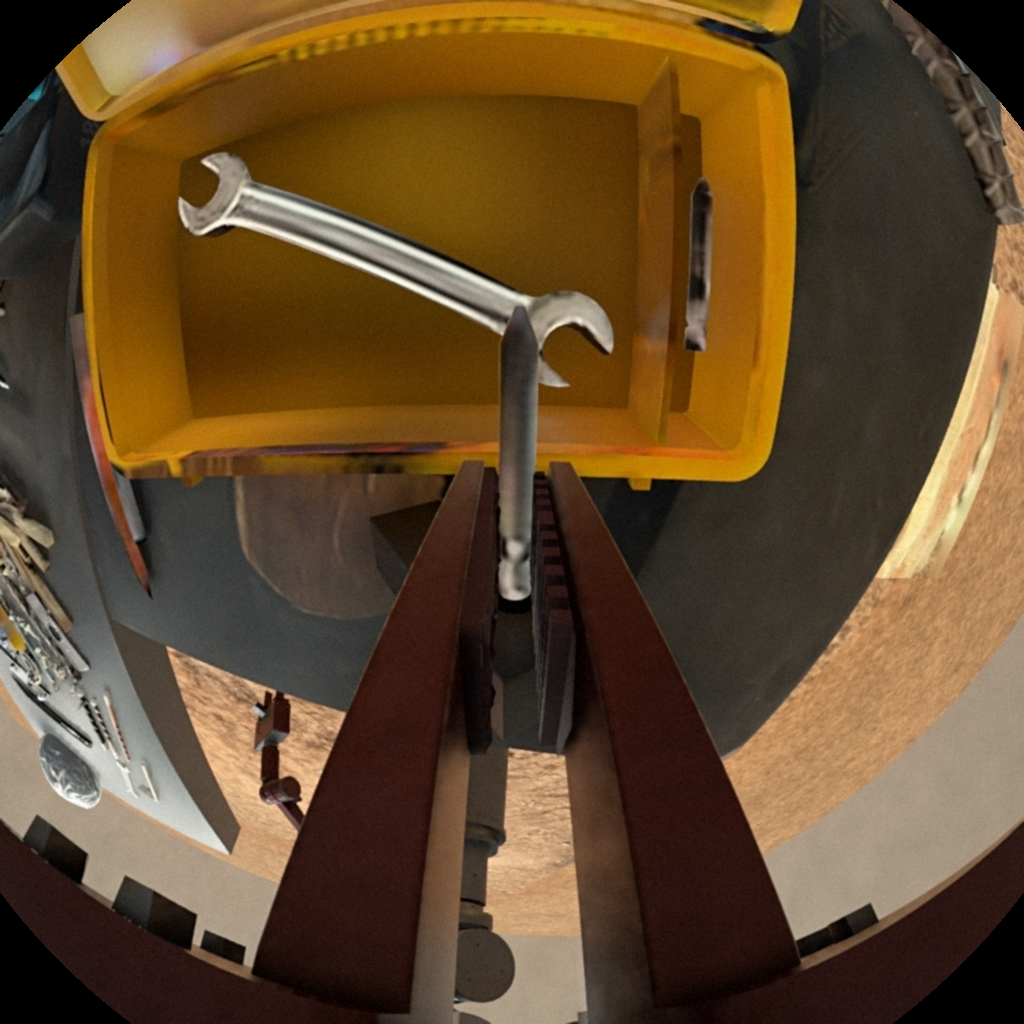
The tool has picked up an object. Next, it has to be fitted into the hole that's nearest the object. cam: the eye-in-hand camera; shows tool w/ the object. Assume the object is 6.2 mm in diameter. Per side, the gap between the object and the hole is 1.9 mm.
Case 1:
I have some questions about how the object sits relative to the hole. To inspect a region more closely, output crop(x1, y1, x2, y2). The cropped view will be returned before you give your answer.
crop(370, 380, 630, 640)
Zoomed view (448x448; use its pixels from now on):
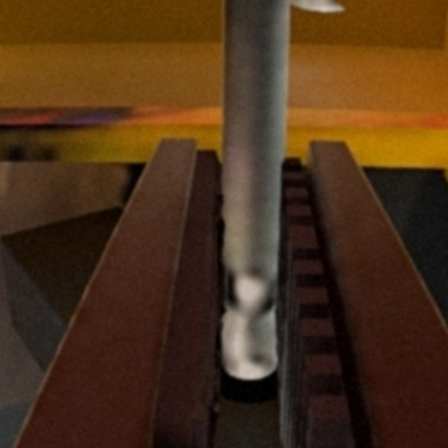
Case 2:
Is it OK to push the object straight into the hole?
No. Shift the object 4.2 mm further from the camera. Then push it straight in.
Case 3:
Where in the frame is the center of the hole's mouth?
(249, 378)
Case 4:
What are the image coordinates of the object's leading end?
(249, 364)
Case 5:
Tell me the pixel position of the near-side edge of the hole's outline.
(249, 404)
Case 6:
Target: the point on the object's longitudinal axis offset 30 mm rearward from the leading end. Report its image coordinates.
(254, 112)
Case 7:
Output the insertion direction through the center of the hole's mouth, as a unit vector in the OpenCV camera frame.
[-0.01, 0.90, 0.44]
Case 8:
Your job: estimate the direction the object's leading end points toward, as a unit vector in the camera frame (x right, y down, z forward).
[-0.01, 0.90, 0.43]
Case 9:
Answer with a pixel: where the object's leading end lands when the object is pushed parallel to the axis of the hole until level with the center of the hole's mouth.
(248, 399)
